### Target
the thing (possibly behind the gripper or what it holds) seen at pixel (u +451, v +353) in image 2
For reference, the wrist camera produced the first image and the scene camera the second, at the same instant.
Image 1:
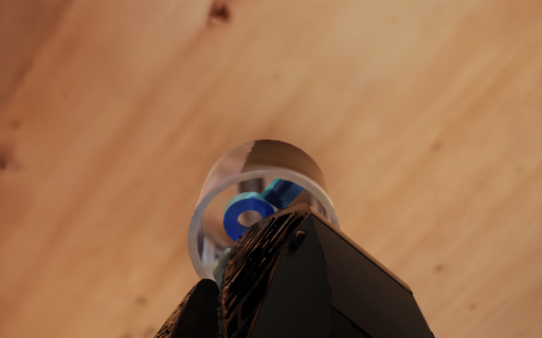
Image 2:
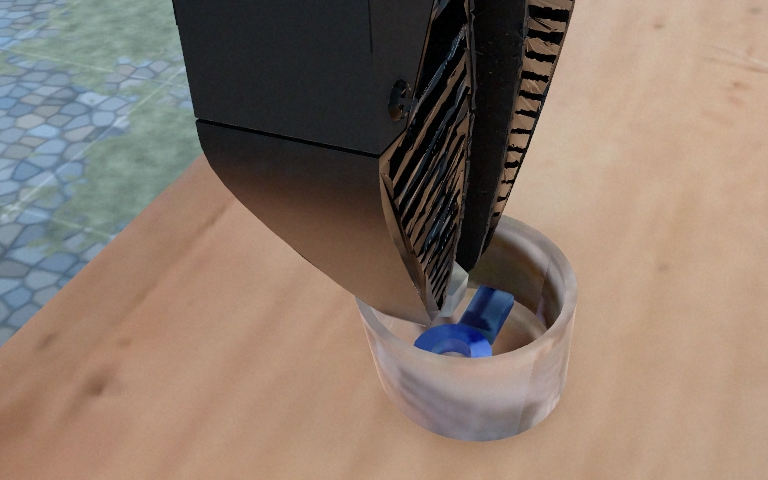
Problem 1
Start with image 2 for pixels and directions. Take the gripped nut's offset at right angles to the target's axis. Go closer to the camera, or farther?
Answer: Farther.
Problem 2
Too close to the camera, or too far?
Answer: Too close.
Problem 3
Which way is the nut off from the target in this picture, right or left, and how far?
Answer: Left, 4.1 mm
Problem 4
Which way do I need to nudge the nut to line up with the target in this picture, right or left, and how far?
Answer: Right, 4.1 mm
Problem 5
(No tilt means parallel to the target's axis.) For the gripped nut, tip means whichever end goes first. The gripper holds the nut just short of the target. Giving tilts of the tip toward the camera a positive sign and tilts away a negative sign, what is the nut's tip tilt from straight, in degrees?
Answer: +2°
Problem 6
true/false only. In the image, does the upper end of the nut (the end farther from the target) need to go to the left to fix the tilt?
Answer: true
